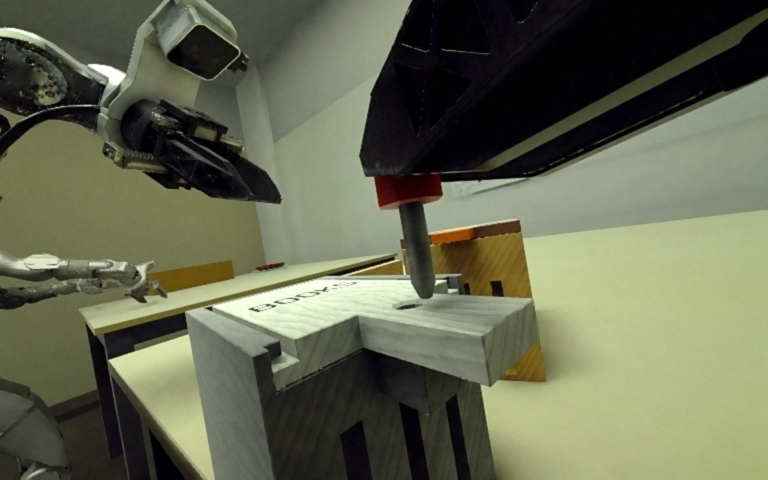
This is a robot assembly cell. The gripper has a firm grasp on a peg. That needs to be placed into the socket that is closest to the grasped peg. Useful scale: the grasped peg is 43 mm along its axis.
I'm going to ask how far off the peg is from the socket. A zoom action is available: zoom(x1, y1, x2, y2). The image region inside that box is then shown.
zoom(340, 180, 530, 370)
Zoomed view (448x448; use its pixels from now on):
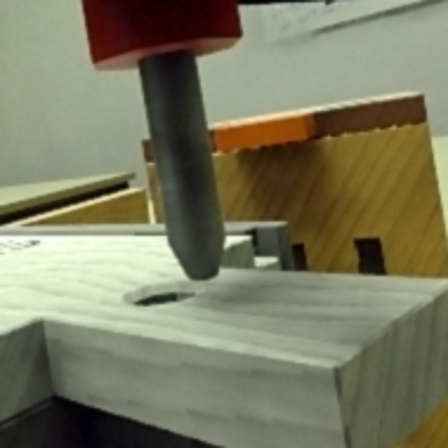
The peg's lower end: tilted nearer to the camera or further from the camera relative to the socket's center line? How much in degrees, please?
nearer, 1 degree
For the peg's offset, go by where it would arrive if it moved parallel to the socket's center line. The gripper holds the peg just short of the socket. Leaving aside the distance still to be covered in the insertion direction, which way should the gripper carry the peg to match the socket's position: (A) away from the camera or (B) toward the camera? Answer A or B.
A
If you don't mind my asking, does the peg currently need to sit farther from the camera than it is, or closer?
farther
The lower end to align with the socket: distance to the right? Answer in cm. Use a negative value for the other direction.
-0.45
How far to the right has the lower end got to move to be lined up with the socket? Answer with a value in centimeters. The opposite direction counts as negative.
-0.45
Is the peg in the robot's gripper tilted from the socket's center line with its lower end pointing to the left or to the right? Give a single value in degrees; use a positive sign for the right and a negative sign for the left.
0
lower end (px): (203, 278)
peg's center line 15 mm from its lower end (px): (178, 133)
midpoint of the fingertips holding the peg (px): (130, 2)
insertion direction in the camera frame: [0.17, 0.99, 0.01]
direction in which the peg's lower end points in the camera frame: [0.17, 0.99, -0.02]
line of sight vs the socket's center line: 76 degrees
